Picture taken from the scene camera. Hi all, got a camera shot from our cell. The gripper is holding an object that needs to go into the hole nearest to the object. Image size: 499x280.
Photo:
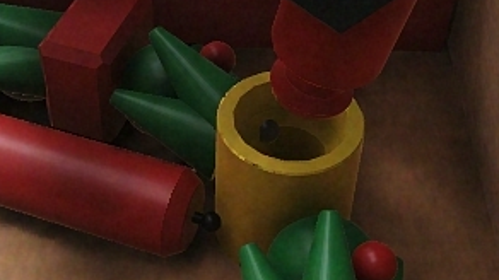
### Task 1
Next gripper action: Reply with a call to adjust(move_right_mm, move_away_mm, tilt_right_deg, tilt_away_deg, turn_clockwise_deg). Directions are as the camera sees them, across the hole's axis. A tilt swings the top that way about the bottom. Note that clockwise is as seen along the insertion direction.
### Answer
adjust(-2.2, 8.0, -11, 5, 0)
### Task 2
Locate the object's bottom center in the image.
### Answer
[308, 91]
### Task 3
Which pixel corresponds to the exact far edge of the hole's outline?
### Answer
[295, 79]
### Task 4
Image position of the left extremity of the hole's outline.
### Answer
[233, 111]
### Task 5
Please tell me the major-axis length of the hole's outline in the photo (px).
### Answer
115
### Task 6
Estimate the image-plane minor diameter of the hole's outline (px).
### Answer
80
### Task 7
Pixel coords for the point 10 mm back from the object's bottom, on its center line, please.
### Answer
[327, 45]
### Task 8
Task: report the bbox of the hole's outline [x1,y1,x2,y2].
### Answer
[233, 79, 347, 160]
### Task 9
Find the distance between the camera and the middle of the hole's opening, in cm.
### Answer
14.5 cm
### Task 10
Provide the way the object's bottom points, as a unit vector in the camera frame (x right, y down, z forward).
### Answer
[-0.17, 0.67, 0.73]
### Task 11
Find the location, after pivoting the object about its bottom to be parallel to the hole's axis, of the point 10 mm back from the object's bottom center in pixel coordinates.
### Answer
[314, 38]
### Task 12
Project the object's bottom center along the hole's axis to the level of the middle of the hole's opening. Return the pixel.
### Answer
[301, 155]
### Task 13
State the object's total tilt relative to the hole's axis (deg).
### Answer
12.1
